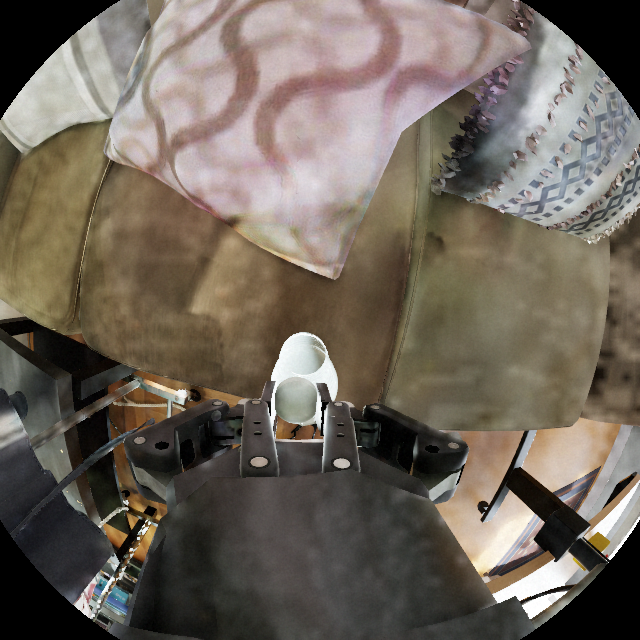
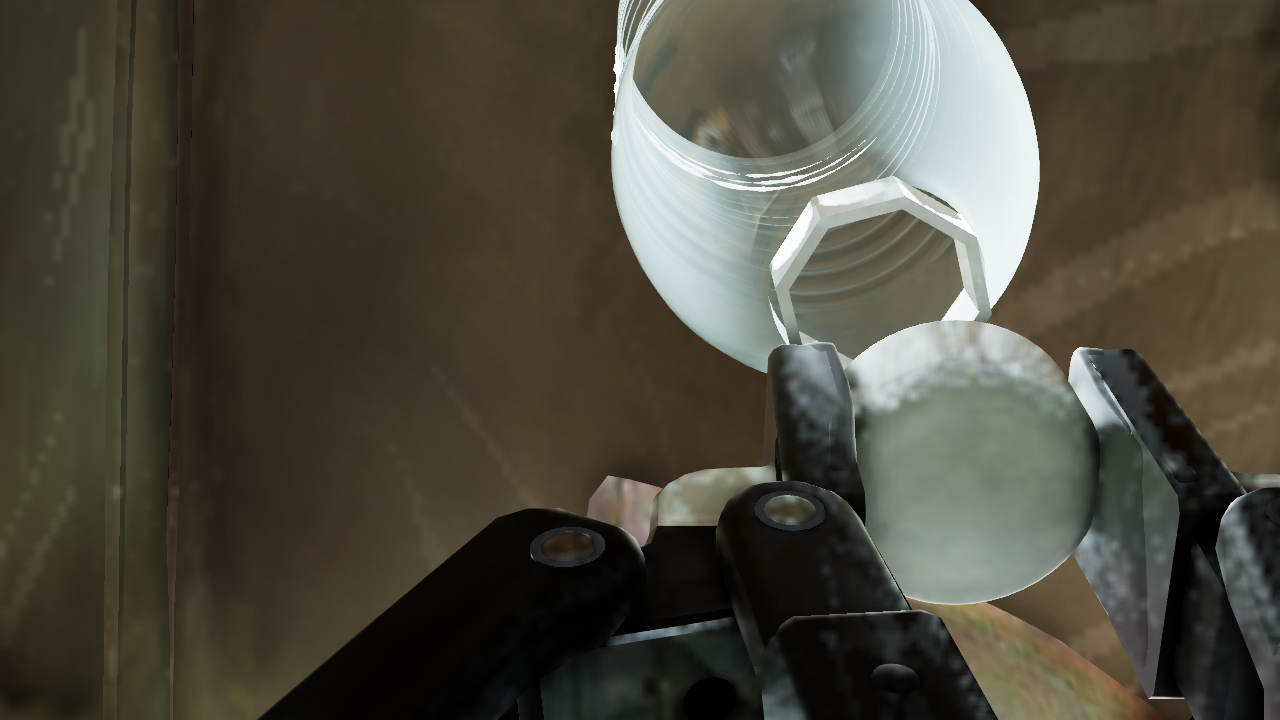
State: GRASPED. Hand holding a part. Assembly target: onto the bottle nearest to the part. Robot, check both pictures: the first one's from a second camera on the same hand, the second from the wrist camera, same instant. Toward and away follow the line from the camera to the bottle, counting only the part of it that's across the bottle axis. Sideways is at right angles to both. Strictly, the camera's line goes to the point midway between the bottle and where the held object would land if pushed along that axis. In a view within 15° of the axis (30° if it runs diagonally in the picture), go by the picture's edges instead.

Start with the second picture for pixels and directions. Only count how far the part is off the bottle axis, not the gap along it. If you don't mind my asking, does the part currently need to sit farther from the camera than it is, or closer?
closer
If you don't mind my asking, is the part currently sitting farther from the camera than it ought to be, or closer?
farther
